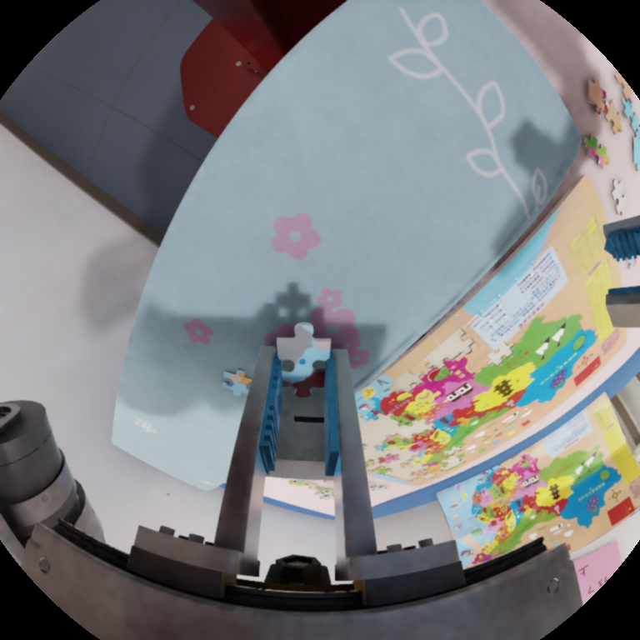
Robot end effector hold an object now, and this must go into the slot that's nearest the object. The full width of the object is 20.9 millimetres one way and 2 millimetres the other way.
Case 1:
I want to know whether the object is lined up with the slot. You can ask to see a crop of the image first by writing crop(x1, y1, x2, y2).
crop(190, 310, 350, 470)
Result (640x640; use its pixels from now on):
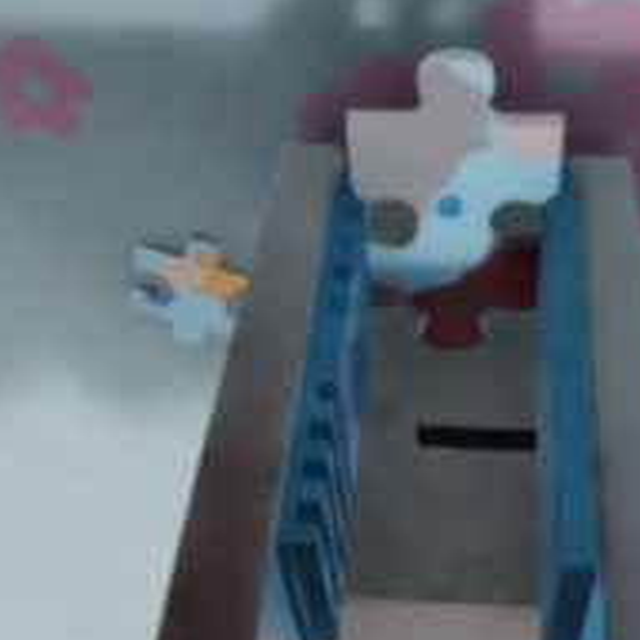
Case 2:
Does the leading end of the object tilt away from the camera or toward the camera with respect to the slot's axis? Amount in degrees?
toward, 1°
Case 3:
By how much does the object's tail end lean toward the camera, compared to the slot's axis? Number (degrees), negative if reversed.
-1
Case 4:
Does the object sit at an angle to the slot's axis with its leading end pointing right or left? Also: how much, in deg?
left, 1°
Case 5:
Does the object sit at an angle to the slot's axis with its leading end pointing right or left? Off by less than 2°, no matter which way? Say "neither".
neither
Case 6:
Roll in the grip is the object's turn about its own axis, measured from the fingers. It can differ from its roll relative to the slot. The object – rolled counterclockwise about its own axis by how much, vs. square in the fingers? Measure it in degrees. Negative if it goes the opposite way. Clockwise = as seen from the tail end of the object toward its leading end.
2
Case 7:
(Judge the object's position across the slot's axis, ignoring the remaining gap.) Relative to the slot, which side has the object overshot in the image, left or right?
Left
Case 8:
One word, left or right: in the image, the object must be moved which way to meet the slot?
right
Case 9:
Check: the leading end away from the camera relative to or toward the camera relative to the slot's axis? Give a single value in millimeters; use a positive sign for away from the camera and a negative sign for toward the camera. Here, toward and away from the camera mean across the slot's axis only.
-1.7
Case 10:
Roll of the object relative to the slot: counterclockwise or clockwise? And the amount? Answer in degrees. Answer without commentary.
counterclockwise, 3°
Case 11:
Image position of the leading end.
x=452, y=346
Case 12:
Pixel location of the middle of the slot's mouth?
x=499, y=439
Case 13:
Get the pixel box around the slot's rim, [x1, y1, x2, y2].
[415, 424, 583, 452]
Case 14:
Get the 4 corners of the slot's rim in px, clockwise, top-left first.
x=417, y=424, x=582, y=431, x=583, y=452, x=415, y=445
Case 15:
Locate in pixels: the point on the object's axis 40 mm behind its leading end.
x=456, y=70
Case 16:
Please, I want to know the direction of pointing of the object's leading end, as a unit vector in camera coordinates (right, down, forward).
[-0.05, 0.83, 0.56]
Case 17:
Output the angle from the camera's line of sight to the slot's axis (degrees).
33°
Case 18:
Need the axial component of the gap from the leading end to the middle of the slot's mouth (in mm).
22.3 mm
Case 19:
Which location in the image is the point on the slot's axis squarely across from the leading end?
x=504, y=336
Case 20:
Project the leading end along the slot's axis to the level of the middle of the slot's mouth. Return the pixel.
x=453, y=448
